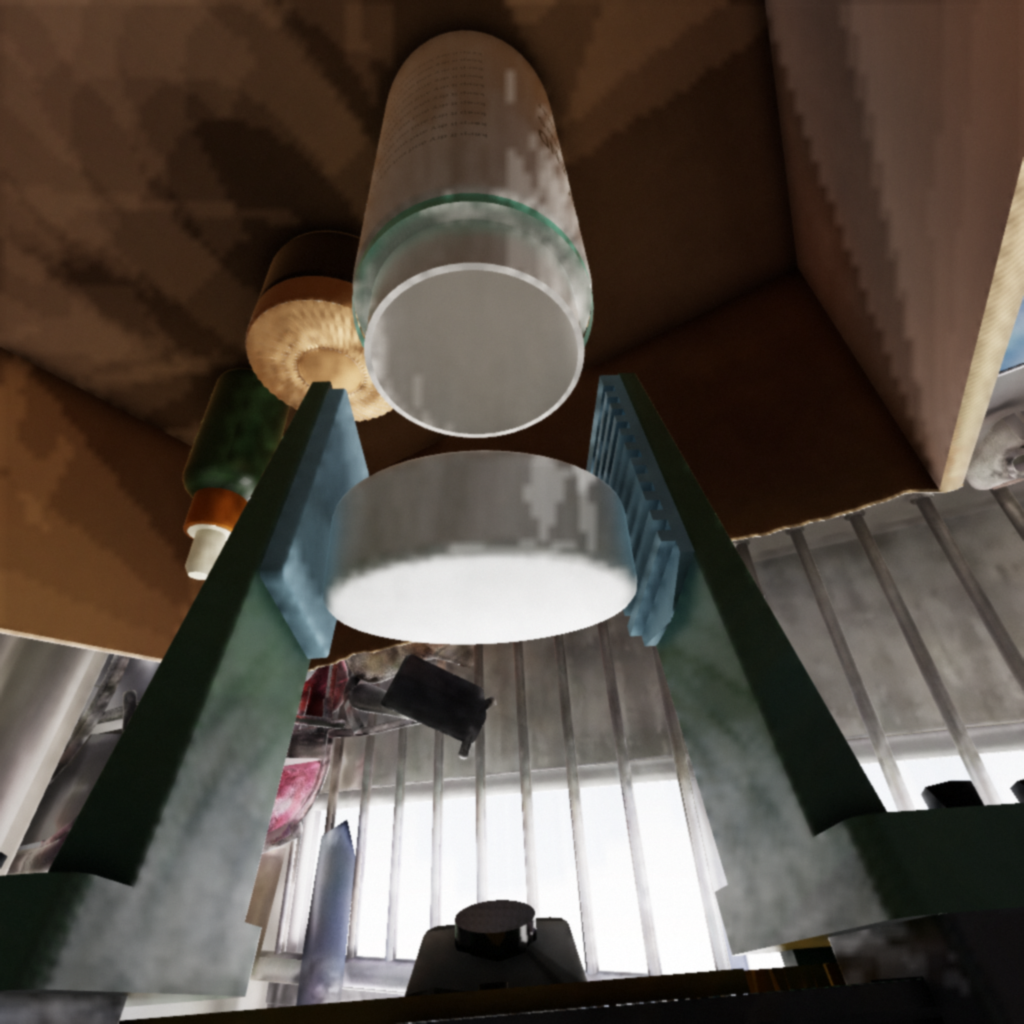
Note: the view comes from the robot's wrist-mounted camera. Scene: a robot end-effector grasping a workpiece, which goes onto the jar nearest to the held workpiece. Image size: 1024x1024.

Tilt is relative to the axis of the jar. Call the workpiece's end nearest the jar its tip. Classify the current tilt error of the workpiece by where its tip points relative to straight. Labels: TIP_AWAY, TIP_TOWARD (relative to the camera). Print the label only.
TIP_TOWARD

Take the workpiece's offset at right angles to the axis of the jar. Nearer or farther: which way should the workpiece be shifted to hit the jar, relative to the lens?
Nearer

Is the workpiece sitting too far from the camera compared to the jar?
Yes
